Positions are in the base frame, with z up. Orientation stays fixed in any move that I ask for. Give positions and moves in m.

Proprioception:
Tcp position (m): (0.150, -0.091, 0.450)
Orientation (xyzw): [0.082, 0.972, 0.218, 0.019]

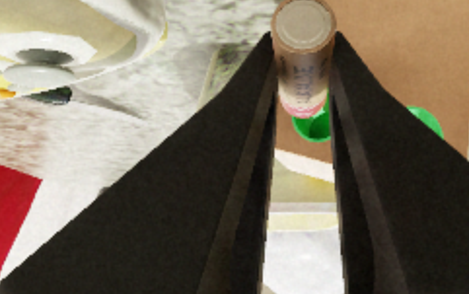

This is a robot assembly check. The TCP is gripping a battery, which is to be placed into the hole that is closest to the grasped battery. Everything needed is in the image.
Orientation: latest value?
[0.082, 0.972, 0.218, 0.019]
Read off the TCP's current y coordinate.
-0.091
